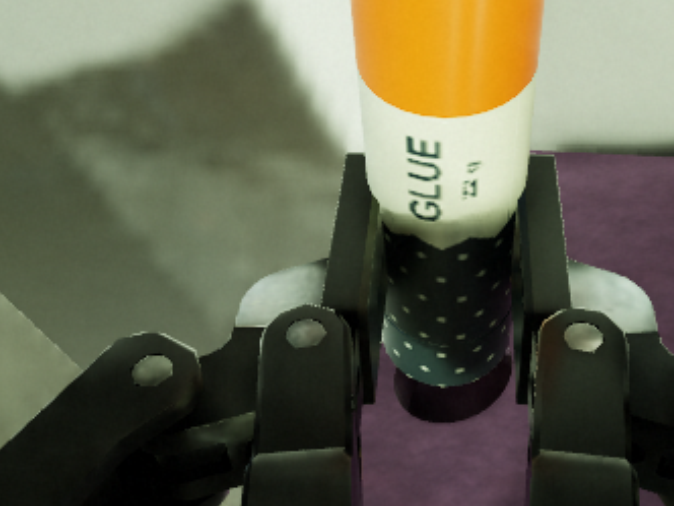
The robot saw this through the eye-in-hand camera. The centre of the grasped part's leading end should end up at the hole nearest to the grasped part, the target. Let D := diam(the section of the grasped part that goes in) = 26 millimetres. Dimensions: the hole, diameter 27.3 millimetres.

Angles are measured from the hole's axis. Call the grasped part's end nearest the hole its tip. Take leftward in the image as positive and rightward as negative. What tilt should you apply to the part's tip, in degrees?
-11°
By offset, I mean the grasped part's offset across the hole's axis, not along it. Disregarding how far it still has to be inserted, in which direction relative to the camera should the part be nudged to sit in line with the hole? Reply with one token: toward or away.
away
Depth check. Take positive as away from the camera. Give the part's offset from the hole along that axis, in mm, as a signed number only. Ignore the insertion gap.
-7.2
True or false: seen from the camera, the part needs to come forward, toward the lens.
False
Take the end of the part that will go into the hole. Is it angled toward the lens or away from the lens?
Away from the lens
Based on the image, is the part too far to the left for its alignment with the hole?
No
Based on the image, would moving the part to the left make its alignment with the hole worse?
No
